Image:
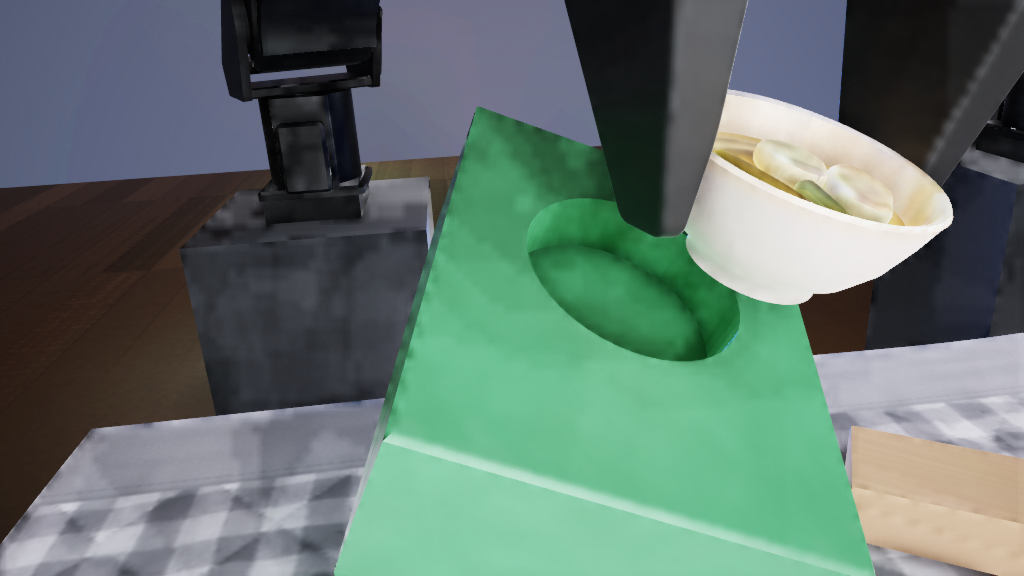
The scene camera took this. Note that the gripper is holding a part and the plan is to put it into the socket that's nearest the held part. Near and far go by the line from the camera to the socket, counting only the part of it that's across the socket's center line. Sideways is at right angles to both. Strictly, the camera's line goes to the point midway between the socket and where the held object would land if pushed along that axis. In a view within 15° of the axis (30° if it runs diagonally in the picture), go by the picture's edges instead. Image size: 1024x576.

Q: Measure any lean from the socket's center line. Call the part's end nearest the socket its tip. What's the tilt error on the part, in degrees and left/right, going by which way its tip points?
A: 7° right
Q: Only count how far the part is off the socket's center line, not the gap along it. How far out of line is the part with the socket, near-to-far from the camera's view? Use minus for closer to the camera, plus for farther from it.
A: -2 mm
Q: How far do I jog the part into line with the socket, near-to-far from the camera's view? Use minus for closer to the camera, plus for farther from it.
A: +2 mm
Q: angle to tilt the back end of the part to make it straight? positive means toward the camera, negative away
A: +5°
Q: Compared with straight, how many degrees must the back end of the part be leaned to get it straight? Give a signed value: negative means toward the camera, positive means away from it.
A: -5°
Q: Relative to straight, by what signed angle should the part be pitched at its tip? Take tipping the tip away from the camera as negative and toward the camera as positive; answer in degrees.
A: -5°
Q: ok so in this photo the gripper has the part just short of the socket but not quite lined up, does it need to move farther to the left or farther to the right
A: farther to the left
